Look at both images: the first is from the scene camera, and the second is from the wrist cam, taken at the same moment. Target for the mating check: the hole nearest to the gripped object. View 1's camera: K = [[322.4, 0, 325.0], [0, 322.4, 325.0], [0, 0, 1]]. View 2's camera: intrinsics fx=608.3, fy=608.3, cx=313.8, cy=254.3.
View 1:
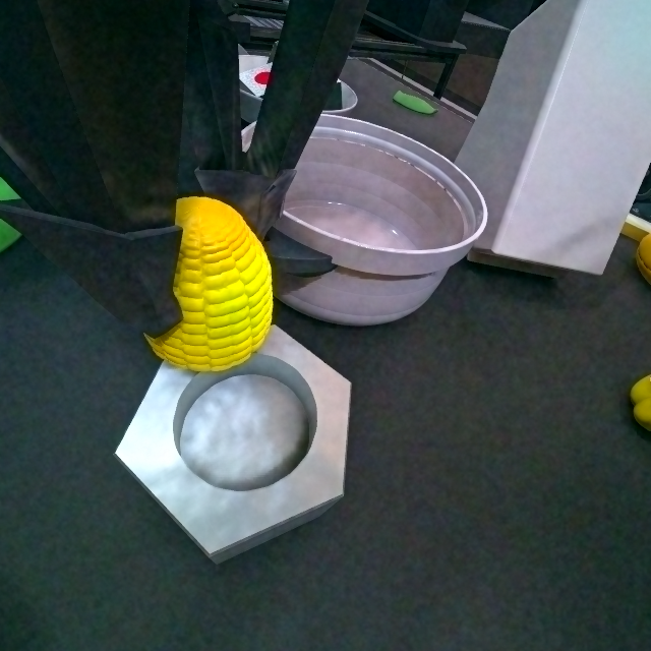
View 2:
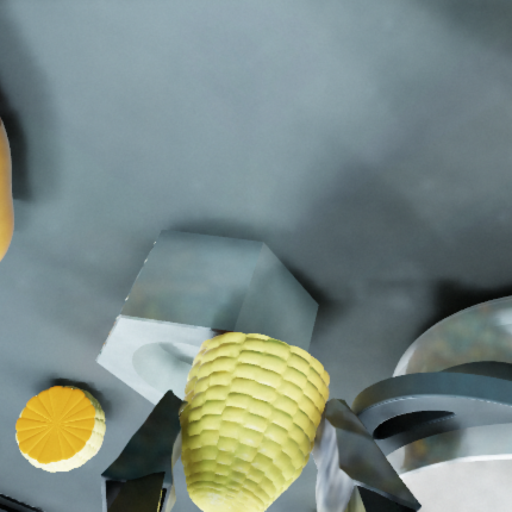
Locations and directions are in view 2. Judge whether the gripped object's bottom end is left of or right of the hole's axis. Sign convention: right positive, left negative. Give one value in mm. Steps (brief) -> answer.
Leading end at (263, 369), hole at (193, 377)
Gap along the axis ≈ 3.9 mm
Pushed straight in, it lands at (267, 357)
Its miss has a component of 63.5 px right
Scale that way ≈ 3.46 px/mm
Offset = 63.5 / 3.46 = 18.4 mm
Final answer: 18.4
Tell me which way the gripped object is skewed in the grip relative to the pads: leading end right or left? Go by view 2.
Right
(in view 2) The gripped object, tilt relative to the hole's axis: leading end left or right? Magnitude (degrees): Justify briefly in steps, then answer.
Leading end at (263, 369)
30 mm back along its center line: (233, 477)
If it were straight, that would be at (233, 477)
The difference has a component of 0.7 px right
At about 4.16 px/mm, that's 0.7 / 4.16 = 0.2 mm
Its rear end leans asin(0.2 / 30) = 0° that way
Final answer: 0°
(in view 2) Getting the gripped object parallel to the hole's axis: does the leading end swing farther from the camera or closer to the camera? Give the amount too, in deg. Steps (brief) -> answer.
If it were straight, the gripped object would be seen about 61° from end-on
It's seen about 62° from end-on
Its rear end leans 62 - 61 = 1° farther from the camera, so its leading end points closer to the camera
Final answer: 1° farther
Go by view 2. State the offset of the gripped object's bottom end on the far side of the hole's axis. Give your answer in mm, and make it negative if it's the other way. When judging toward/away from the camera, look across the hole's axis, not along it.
-24.9
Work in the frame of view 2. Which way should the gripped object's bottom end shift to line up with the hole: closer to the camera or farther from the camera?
Farther
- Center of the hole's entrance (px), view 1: (249, 412)
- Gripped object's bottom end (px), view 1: (211, 320)
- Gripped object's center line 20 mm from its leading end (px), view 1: (207, 273)
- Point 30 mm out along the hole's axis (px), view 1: (253, 352)
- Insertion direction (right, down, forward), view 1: [-0.21, 0.61, 0.76]
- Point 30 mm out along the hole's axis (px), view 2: (158, 473)
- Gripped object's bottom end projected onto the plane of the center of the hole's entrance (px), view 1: (212, 328)
